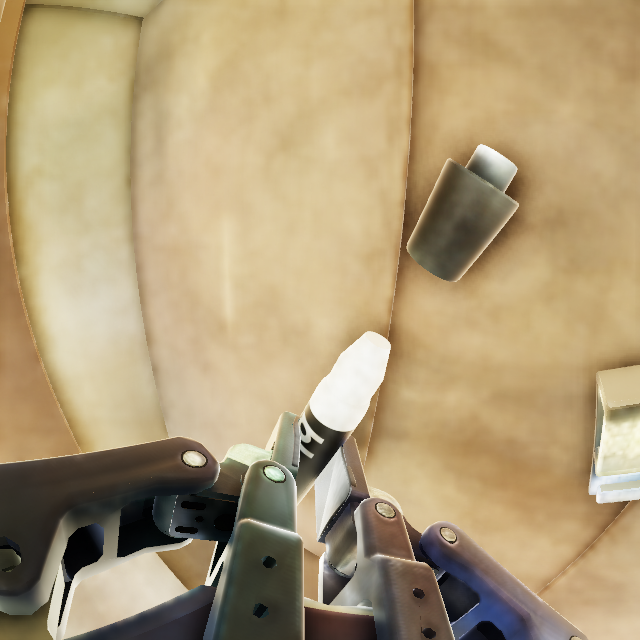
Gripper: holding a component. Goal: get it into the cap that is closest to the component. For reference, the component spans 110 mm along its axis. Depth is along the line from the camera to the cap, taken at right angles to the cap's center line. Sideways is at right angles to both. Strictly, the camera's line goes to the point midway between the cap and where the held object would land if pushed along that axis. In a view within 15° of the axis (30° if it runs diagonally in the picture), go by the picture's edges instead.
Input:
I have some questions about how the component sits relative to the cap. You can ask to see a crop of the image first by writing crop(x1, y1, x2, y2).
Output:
crop(280, 160, 590, 470)
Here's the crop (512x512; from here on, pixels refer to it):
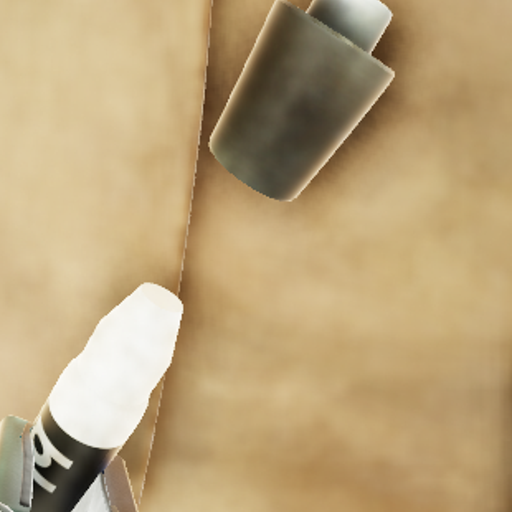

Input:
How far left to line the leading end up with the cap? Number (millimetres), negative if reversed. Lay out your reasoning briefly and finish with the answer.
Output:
Leading end at [162, 297], cap at [253, 168]
Gap along the axis ≈ 26.6 mm
Pushed straight in, it lands at [249, 170]
Its miss has a component of 2.2 px left
Scale that way ≈ 6.85 px/mm
Offset = 2.2 / 6.85 = 0.3 mm
So: -0.3

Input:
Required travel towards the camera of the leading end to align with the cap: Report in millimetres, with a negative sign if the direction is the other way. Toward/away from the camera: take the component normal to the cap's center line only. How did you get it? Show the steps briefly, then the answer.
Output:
Leading end at [162, 297], cap at [253, 168]
Gap along the axis ≈ 26.6 mm
Pushed straight in, it lands at [249, 170]
Its miss has a component of 3.7 px closer to the camera
Scale that way ≈ 1.97 px/mm
Offset = 3.7 / 1.97 = 1.9 mm
So: -1.9

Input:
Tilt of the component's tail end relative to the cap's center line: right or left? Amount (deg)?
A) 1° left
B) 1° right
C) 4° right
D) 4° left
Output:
C

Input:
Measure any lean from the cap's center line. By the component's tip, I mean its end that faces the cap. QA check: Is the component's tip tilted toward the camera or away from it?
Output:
The tip is tilted 10° away from the camera.

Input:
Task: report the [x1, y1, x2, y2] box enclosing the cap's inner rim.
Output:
[210, 138, 293, 200]

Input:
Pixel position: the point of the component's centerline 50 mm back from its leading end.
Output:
[47, 479]

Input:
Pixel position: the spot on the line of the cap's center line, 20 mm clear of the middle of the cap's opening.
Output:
[186, 265]

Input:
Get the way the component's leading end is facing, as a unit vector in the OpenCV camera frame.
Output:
[0.40, -0.81, -0.42]

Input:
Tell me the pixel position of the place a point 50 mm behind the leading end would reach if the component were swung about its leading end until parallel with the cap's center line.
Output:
[52, 446]
